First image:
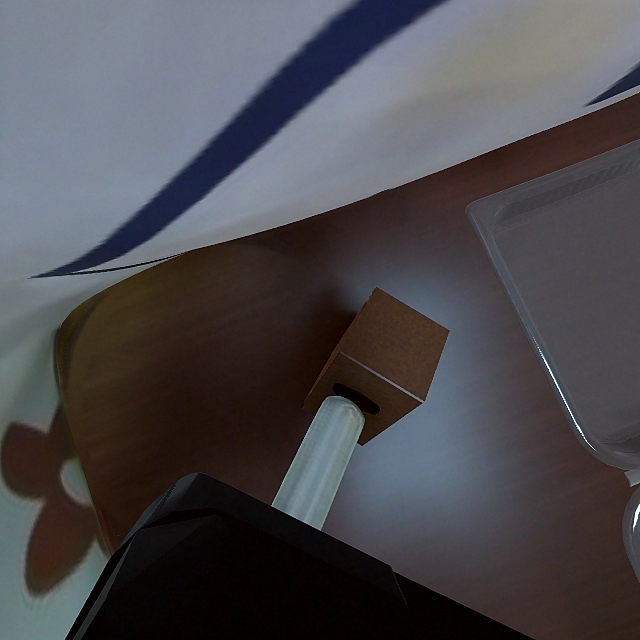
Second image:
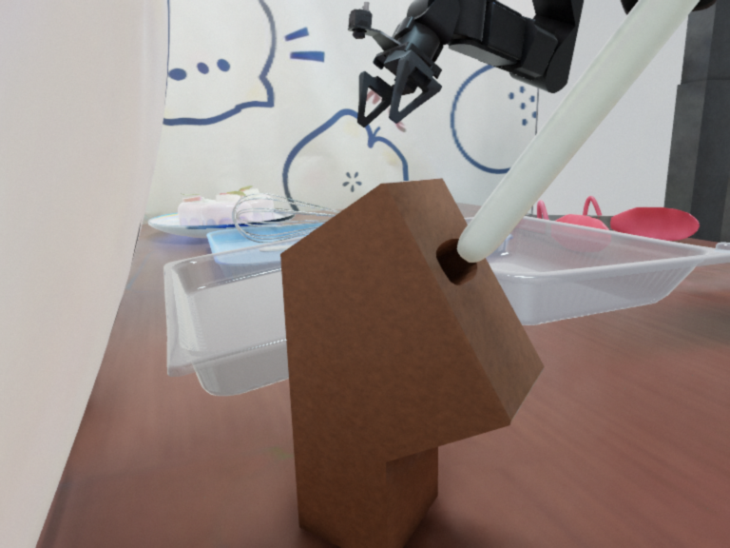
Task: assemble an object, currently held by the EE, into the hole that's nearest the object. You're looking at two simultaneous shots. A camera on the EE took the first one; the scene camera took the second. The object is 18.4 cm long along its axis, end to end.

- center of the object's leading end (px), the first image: (348, 403)
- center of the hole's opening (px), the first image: (355, 399)
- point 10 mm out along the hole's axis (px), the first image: (345, 420)
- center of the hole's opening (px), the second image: (458, 261)
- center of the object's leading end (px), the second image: (466, 257)
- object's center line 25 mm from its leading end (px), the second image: (534, 169)
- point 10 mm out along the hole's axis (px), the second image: (493, 242)
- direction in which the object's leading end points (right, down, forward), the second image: [-0.47, 0.72, 0.51]
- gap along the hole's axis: 3 mm
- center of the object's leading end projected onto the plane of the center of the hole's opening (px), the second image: (455, 263)
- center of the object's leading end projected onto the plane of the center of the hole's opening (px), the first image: (351, 396)
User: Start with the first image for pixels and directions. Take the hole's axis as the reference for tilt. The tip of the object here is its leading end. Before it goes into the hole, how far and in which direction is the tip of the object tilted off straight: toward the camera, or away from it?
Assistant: 23° away from the camera
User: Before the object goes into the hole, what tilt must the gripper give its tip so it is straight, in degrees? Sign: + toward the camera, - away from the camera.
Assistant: +23°
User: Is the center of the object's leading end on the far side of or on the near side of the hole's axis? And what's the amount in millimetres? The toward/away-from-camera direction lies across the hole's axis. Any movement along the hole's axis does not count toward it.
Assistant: 0 mm
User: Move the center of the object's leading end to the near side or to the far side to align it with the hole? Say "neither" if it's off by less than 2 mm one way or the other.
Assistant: neither
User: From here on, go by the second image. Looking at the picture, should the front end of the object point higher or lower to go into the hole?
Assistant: higher
